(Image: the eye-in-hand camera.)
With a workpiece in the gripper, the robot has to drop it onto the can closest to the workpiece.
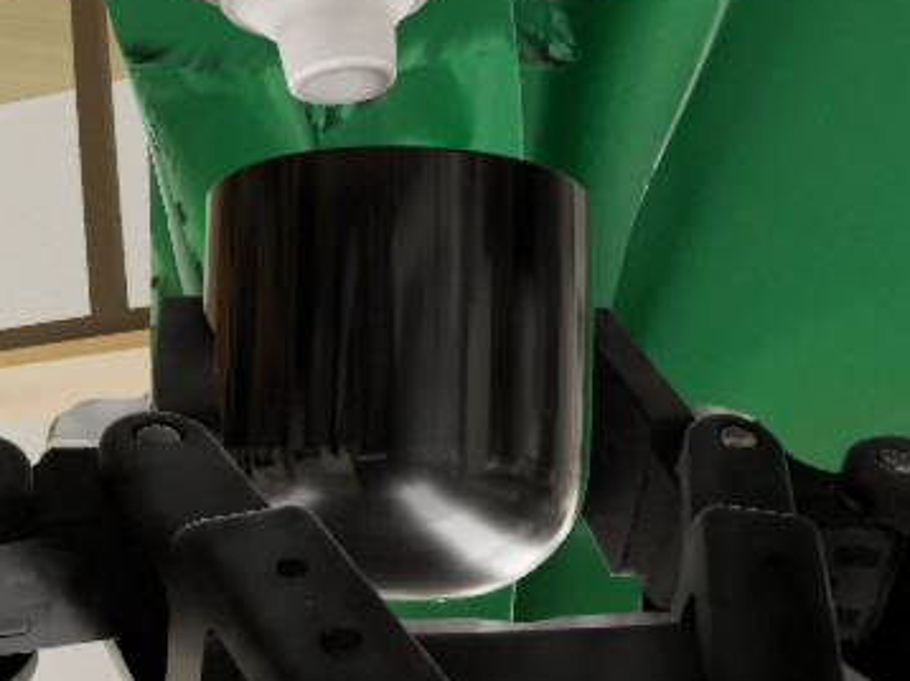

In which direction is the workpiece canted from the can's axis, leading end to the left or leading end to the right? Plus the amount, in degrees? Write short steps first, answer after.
Leading end at (400, 207)
50 mm back along its center line: (387, 575)
If it were straight, that would be at (443, 573)
The difference has a component of 55.7 px to the left
At about 7.58 px/mm, that's 55.7 / 7.58 = 7.3 mm
Its tail end leans asin(7.3 / 50) = 8° that way, so its leading end points to the right
So: right, 8 degrees

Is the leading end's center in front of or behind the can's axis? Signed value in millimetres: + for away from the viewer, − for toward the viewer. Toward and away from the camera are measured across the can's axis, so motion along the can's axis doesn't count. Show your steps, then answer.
Leading end at (400, 207), can at (343, 86)
Gap along the axis ≈ 18.2 mm
Pushed straight on, it lands at (382, 85)
Its miss has a component of 4.4 px away from the viewer
Scale that way ≈ 2.63 px/mm
Offset = 4.4 / 2.63 = 1.7 mm
So: 1.7
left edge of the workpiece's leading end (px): (210, 205)
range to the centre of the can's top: 17.2 cm
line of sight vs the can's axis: 68 degrees
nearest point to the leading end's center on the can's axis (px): (360, 208)
